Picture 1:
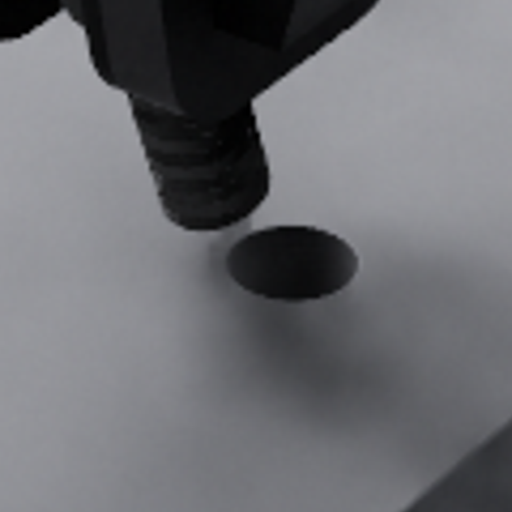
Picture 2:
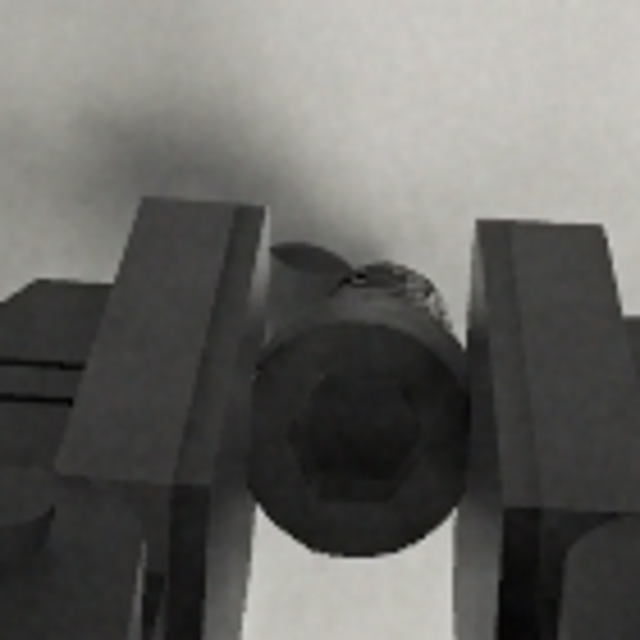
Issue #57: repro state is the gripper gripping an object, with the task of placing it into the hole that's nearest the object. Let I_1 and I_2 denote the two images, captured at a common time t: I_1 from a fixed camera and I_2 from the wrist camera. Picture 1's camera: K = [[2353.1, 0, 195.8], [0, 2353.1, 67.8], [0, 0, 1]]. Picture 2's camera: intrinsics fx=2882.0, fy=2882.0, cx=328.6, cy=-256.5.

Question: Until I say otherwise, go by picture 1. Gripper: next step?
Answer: Swing the object's tail end 10.8° right and 12.2° farther from the camera, pivoting on its leading end. Move the object 5.3 mm right and 2.6 mm closer to the camera. Then push it straight in.
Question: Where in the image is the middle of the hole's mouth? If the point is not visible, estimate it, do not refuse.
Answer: (292, 261)
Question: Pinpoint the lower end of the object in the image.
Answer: (216, 193)
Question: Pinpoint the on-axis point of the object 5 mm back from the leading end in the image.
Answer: (202, 142)
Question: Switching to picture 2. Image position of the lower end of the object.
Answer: (384, 327)
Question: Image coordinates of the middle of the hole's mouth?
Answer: (297, 310)
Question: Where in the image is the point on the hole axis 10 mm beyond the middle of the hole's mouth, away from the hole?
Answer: (279, 390)
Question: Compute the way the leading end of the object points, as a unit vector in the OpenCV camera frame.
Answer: [0.07, -0.01, 1.00]
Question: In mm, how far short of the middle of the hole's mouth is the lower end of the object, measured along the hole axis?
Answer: 4.0 mm
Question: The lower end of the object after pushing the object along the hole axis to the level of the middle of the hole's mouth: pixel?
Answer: (389, 296)
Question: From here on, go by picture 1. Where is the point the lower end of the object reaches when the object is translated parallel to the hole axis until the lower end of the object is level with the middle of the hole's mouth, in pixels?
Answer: (217, 240)
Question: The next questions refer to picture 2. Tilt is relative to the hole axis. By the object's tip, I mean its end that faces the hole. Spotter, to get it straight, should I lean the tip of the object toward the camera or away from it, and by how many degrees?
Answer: Toward the camera, 16.2°
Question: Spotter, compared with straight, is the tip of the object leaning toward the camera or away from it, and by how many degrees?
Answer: Away from the camera, 16.2°
